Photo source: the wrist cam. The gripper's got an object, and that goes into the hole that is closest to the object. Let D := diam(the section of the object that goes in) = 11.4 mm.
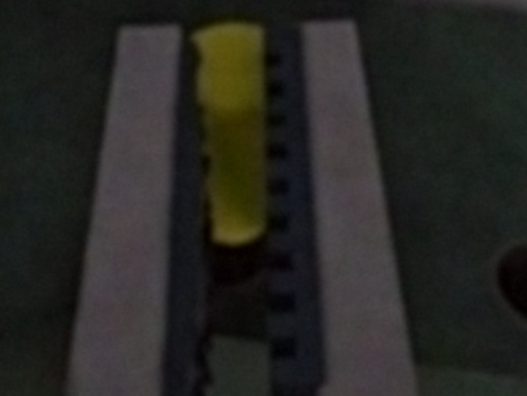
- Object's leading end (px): (231, 221)
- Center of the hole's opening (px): (220, 240)
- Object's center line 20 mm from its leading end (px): (235, 94)
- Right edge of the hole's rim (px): (271, 255)
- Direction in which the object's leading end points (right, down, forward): [0.03, 0.73, 0.68]
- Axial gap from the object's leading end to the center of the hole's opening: 3.8 mm
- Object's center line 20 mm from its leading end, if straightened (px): (262, 106)
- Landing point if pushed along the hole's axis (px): (225, 240)
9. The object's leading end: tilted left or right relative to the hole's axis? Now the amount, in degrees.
Right, 8 deg
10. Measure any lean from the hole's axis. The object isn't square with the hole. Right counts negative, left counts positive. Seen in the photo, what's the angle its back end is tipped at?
8°
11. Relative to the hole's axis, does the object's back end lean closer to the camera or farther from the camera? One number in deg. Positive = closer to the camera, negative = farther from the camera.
-2
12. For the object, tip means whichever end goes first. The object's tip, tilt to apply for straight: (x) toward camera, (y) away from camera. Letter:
y
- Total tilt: 9 deg
